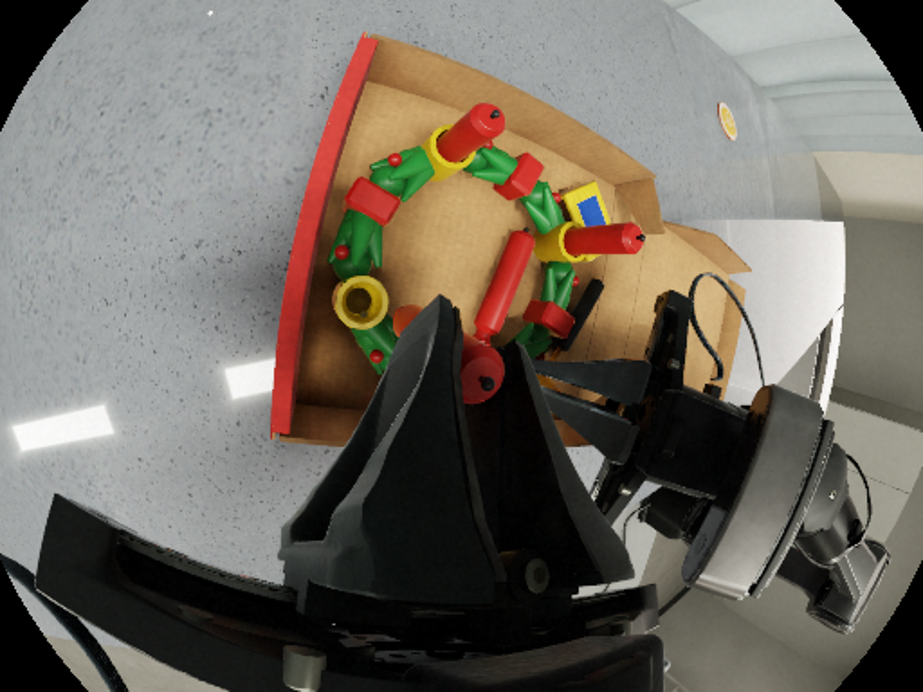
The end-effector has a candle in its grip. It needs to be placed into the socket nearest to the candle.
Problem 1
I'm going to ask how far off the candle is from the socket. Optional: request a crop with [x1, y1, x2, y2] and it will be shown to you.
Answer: [320, 210, 510, 400]
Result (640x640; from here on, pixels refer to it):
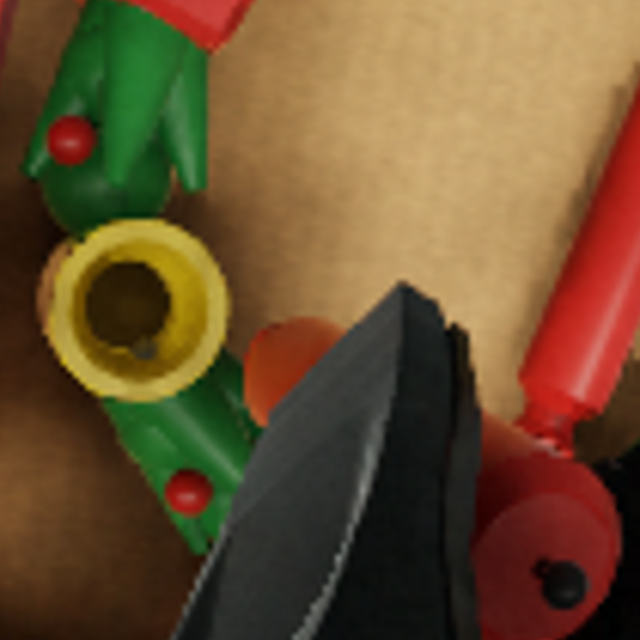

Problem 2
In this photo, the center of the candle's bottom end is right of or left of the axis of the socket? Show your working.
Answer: Leading end at [286, 364], socket at [139, 311]
Gap along the axis ≈ 2.4 mm
Pushed straight in, it lands at [281, 362]
Its miss has a component of 140.4 px right
Scale that way ≈ 7.36 px/mm
Offset = 140.4 / 7.36 = 19.1 mm
=> right

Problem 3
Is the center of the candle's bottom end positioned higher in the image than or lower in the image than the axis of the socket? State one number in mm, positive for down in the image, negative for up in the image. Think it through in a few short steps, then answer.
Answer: Leading end at [286, 364], socket at [139, 311]
Gap along the axis ≈ 2.4 mm
Pushed straight in, it lands at [281, 362]
Its miss has a component of 59.4 px down in the image
Scale that way ≈ 7.5 px/mm
Offset = 59.4 / 7.5 = 7.9 mm
=> 7.9

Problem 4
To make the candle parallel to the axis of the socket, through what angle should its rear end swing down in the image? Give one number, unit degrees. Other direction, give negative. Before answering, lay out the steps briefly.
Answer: Leading end at [286, 364]
50 mm back along its center line: [411, 464]
If it were straight, that would be at [421, 424]
The difference has a component of 39.4 px down in the image
At about 10.42 px/mm, that's 39.4 / 10.42 = 3.8 mm
Its rear end leans asin(3.8 / 50) = 4° that way, so its leading end points up in the image
=> -4
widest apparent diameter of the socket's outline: 142 px
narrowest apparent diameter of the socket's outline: 137 px
